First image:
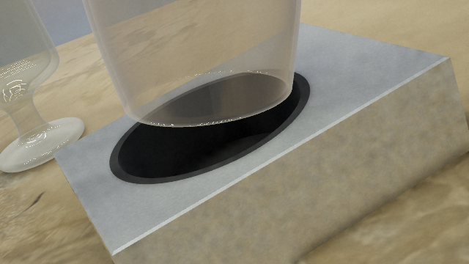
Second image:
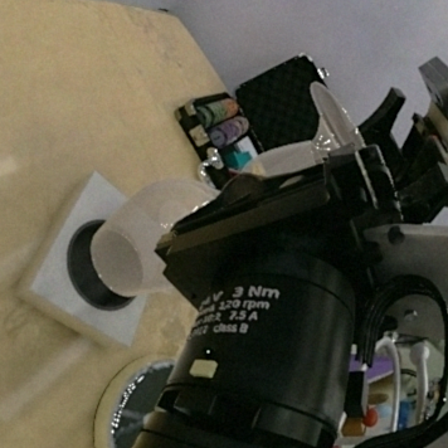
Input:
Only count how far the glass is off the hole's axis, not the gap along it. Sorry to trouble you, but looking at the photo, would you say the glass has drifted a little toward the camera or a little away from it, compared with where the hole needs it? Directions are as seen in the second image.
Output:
away
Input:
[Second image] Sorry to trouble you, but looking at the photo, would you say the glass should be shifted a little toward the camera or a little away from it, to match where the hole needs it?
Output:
toward
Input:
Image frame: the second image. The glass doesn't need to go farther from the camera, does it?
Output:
No, it doesn't.
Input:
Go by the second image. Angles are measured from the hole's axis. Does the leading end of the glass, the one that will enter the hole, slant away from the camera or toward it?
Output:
toward
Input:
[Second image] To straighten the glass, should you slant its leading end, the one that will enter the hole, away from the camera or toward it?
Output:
away
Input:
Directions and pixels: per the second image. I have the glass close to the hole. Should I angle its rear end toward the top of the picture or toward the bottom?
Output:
Bottom
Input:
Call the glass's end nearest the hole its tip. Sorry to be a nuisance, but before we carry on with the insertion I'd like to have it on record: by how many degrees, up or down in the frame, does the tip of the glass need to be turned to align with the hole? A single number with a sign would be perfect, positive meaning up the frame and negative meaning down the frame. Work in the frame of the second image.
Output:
+8.9°
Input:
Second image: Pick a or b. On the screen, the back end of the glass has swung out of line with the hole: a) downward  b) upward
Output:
b
